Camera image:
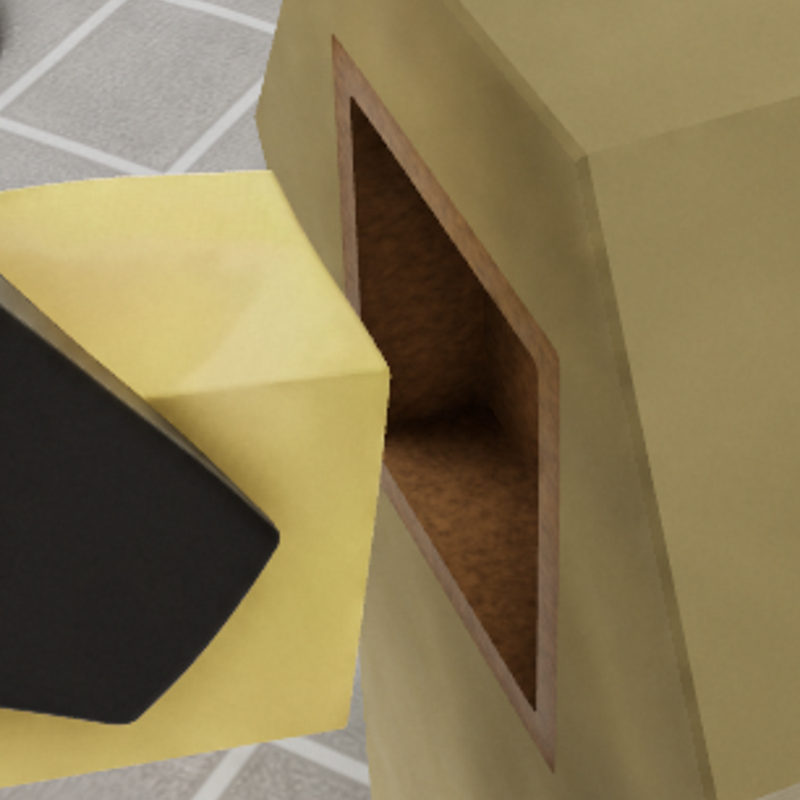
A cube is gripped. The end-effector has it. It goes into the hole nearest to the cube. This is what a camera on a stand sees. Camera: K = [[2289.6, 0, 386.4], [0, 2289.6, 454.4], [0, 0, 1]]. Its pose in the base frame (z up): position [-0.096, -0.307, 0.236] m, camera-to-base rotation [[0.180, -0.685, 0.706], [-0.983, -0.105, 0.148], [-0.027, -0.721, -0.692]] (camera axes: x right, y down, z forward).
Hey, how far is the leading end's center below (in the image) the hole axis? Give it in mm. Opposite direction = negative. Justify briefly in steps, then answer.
Leading end at [319, 439], hole at [443, 404]
Gap along the axis ≈ 11.5 mm
Pushed straight in, it lands at [441, 402]
Its miss has a component of 2.5 px toward the top of the picture
Scale that way ≈ 11.41 px/mm
Offset = 2.5 / 11.41 = 0.2 mm
So: -0.2
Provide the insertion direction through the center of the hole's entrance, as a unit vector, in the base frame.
[0.54, -0.84, 0.00]
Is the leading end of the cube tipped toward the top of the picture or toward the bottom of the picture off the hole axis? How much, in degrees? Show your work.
Leading end at [319, 439]
10 mm back along its center line: [207, 452]
If it were straight, that would be at [210, 472]
The difference has a component of 20.1 px toward the top of the picture
At about 11.74 px/mm, that's 20.1 / 11.74 = 1.7 mm
Its tail end leans asin(1.7 / 10) = 10° that way, so its leading end points toward the bottom of the picture
So: Down, 10°
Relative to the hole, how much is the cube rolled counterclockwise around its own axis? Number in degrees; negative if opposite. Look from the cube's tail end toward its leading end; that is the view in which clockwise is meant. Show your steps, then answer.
Across its leading end, its midline runs from [308, 603] to [331, 259]
Matched to the hole, that would run from [301, 587] to [339, 273]
So it's rolled about 7° counterclockwise
So: 7
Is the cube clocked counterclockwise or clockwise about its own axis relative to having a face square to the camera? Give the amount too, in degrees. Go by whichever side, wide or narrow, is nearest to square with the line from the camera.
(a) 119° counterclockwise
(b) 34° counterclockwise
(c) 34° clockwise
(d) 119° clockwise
c
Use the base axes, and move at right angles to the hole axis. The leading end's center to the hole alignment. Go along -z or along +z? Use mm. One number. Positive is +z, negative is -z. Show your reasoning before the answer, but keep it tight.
Move toward the bottom of the picture ≈ 0.2 mm, along [-0.59, -0.38, -0.71]
Move to the far side ≈ -0.5 mm, along [0.59, 0.38, -0.71]
z: 0.2 × -0.71 + -0.5 × -0.71 = 0.2 mm
So: 0.2
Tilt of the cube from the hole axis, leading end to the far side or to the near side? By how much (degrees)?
Far side, 2°
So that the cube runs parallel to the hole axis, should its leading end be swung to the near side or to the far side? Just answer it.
Near side
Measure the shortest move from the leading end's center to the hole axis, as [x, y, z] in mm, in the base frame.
[-0.4, -0.3, 0.2]
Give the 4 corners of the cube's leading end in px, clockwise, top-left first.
[274, 167], [396, 366], [365, 723], [258, 498]
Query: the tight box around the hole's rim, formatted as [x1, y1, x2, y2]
[348, 91, 543, 715]
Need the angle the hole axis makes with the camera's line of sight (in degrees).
73°
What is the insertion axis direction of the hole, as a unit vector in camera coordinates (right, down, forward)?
[0.92, -0.28, 0.26]
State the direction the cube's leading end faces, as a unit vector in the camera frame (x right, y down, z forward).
[0.95, -0.11, 0.30]
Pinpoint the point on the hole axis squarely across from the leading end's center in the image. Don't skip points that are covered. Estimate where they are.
[321, 441]
